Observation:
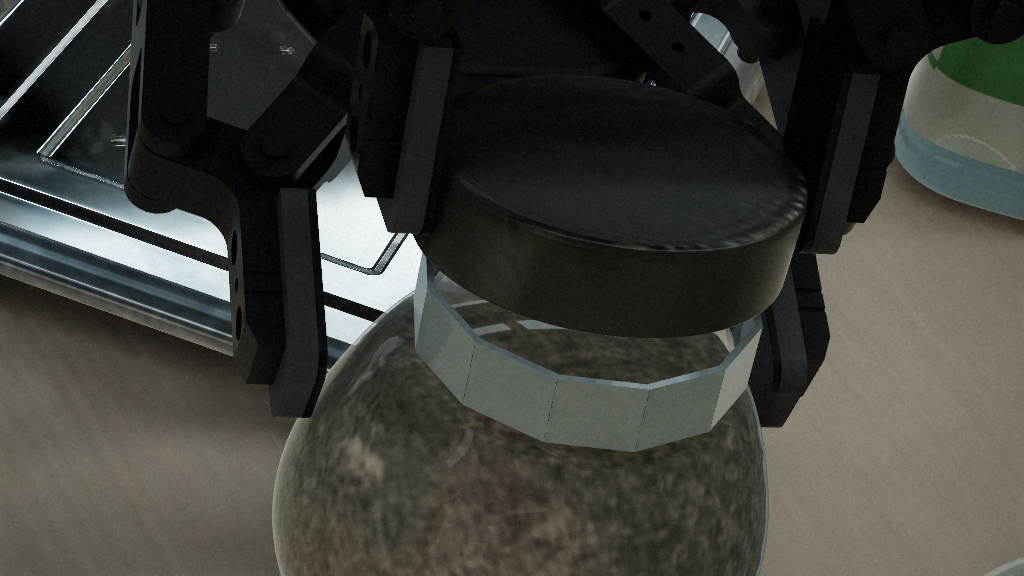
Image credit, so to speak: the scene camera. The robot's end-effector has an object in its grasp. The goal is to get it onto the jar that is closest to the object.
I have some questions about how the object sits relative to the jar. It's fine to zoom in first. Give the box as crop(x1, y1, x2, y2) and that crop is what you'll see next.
crop(300, 16, 860, 576)
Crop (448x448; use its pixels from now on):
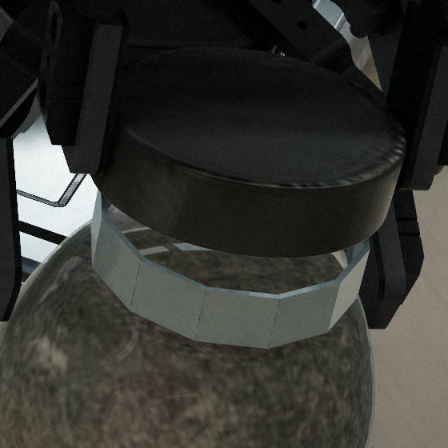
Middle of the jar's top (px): (235, 210)
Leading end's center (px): (237, 181)
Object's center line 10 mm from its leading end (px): (245, 141)
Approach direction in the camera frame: [-0.17, 0.79, 0.58]
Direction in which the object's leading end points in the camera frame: [-0.16, 0.87, 0.47]
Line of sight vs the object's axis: 63°
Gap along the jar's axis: 5 mm
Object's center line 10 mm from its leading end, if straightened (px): (246, 145)
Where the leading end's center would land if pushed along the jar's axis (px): (233, 199)

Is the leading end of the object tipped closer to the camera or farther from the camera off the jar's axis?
Closer

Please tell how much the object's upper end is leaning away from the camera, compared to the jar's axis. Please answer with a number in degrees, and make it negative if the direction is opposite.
+7

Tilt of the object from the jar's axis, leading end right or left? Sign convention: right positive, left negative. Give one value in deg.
+2

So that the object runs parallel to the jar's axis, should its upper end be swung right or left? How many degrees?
2° right

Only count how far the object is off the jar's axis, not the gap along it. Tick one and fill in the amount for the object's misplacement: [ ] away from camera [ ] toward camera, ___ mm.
Away from camera, 4 mm

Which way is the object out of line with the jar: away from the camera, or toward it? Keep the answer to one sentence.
It is out of line away from the camera.
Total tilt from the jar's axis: 8°
